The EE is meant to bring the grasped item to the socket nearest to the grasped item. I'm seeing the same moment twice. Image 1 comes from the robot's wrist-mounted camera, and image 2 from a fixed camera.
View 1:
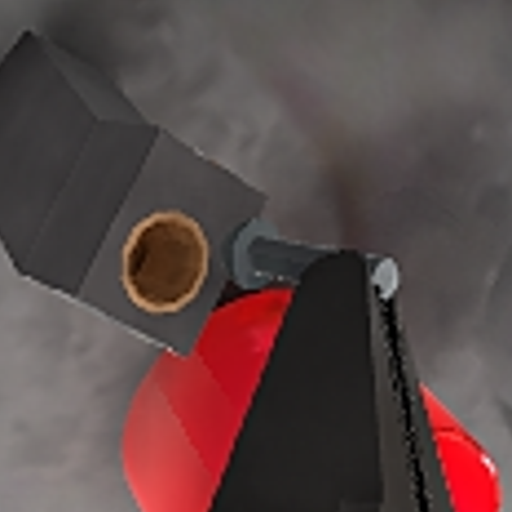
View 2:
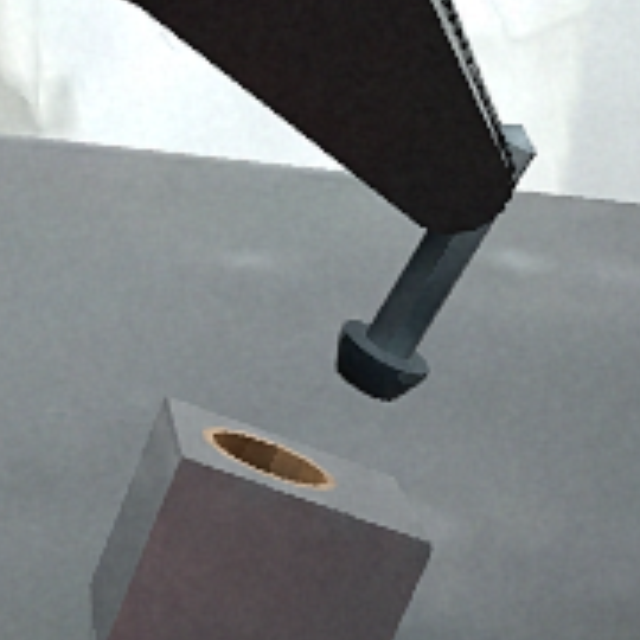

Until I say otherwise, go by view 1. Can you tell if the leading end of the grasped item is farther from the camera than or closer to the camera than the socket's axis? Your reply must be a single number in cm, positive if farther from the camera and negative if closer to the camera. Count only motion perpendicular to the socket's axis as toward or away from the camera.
0.3
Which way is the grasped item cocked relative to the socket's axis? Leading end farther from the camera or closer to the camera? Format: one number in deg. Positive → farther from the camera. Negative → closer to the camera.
-11
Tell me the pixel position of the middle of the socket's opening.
(165, 262)
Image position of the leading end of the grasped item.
(234, 249)
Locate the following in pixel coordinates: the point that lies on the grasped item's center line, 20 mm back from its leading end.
(366, 276)
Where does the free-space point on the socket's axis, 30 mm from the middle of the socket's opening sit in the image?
(307, 306)
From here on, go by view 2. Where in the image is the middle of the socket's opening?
(270, 458)
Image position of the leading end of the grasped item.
(362, 386)
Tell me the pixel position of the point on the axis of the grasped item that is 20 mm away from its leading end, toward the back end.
(495, 166)
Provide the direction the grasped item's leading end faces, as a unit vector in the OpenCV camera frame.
[-0.48, 0.78, 0.40]
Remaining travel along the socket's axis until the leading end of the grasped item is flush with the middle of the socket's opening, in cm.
0.9 cm
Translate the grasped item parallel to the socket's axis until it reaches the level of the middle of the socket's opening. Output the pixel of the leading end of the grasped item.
(320, 484)
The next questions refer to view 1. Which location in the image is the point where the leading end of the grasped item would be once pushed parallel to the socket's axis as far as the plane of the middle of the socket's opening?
(197, 239)
